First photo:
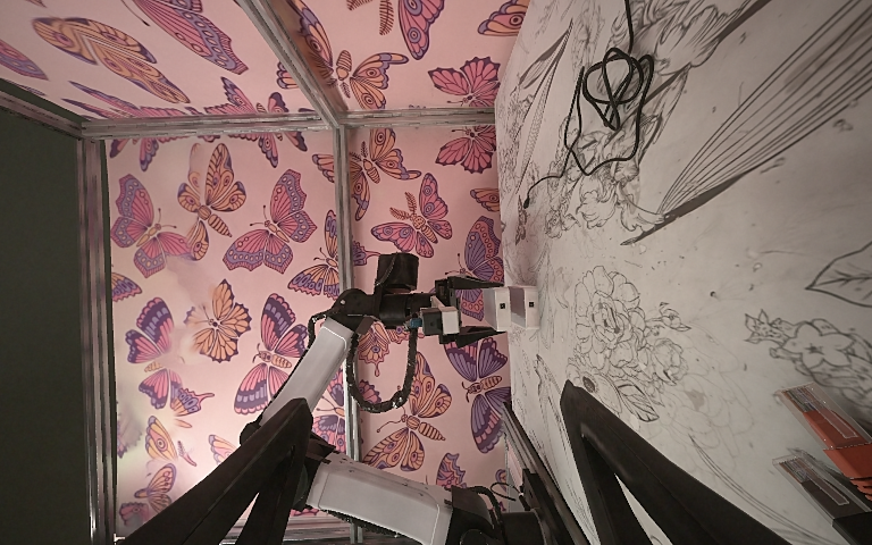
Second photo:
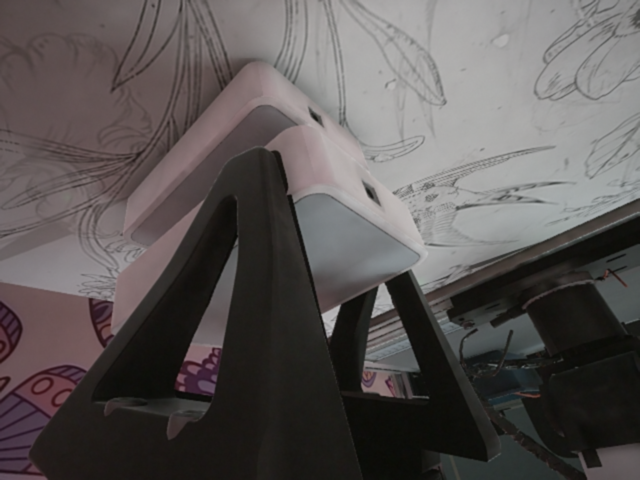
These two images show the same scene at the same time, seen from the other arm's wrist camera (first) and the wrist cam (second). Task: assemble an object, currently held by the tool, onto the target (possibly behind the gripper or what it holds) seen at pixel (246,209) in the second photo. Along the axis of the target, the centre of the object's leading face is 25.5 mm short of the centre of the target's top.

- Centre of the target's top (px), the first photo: [515, 305]
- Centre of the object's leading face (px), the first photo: [502, 305]
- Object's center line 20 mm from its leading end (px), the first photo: [490, 306]
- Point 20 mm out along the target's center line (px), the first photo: [504, 306]
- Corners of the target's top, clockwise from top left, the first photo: [506, 285], [524, 286], [526, 330], [508, 321]
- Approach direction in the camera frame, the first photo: [1.00, -0.05, 0.01]
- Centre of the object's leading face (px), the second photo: [263, 243]
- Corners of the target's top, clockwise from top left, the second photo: [263, 85], [379, 178], [238, 276], [114, 240]
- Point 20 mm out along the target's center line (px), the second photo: [250, 247]
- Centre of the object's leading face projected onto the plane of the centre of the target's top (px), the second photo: [256, 193]
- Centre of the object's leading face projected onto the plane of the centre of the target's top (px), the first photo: [517, 304]

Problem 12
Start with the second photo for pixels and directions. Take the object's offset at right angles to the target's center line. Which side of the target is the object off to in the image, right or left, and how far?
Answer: Right, 5.1 mm

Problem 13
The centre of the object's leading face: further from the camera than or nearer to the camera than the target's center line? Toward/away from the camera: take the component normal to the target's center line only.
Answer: Nearer

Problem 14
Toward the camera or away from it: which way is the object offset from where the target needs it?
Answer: Toward

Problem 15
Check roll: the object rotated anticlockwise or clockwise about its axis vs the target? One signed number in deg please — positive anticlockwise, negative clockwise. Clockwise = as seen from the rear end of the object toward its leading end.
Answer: -2

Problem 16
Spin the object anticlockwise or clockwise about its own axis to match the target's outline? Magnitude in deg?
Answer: Anticlockwise, 2 degrees

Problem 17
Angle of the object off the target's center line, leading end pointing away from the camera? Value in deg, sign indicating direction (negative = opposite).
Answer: 0

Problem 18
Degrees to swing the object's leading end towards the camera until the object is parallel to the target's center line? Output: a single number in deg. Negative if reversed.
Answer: 0
